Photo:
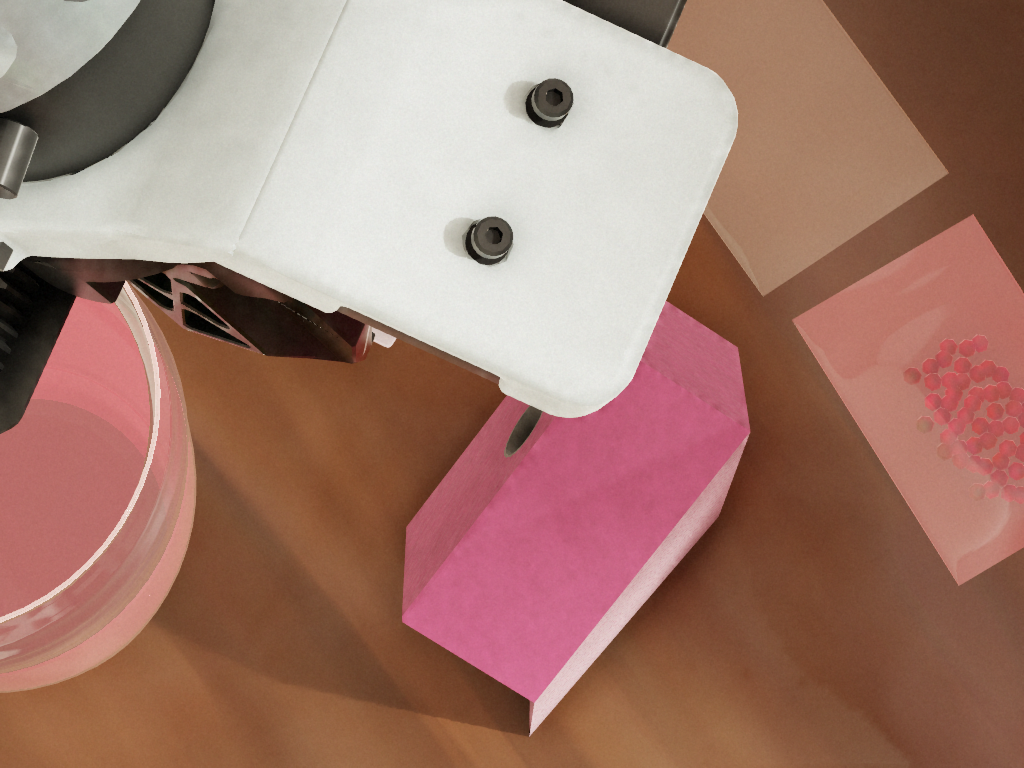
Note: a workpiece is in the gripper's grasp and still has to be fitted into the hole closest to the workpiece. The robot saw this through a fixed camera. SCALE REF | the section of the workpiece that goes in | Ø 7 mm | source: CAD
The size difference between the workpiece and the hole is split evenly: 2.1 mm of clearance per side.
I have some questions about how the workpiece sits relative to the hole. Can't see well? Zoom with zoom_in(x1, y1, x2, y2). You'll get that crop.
zoom_in(330, 260, 570, 500)
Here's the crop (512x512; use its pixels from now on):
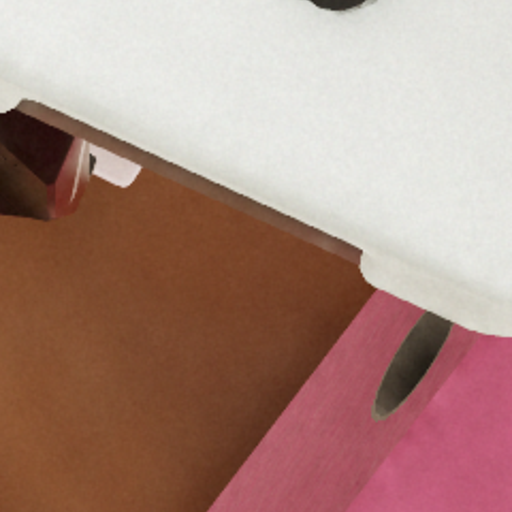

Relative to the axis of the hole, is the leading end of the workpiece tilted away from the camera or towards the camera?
Towards

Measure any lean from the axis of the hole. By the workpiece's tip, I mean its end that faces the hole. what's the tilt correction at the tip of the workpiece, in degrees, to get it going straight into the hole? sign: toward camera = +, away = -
-14°

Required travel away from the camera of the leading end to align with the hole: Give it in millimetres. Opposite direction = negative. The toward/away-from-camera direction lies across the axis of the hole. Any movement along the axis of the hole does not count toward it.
-4.7

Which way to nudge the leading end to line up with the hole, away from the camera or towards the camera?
Towards
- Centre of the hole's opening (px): [416, 354]
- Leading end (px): [146, 155]
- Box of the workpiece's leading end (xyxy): [126, 120, 166, 190]
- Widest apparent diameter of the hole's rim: 145 px
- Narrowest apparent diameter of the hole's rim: 35 px
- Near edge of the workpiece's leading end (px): [144, 155]
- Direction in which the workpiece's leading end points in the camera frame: [0.87, 0.49, -0.01]
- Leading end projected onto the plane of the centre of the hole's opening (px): [416, 327]
